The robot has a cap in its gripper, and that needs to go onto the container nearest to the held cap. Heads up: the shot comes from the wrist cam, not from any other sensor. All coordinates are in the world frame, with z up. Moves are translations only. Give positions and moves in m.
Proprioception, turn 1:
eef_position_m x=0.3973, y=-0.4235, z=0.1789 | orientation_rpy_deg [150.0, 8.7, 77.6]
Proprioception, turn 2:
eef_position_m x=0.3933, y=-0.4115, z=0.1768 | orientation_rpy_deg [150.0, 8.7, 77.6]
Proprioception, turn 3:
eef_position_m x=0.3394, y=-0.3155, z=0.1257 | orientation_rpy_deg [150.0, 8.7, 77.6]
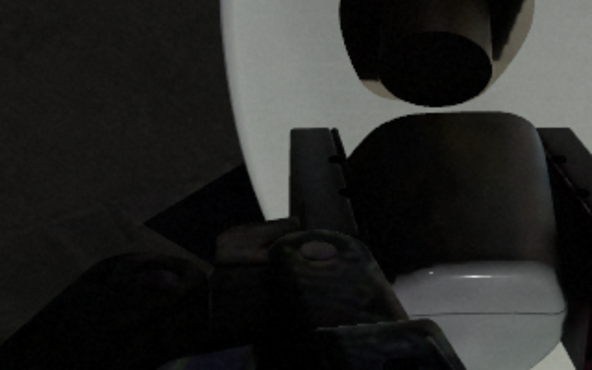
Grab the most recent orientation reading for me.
[150.0, 8.7, 77.6]

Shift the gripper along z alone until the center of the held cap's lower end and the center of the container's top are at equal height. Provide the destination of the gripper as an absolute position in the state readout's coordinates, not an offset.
x=0.3394, y=-0.3155, z=0.1032
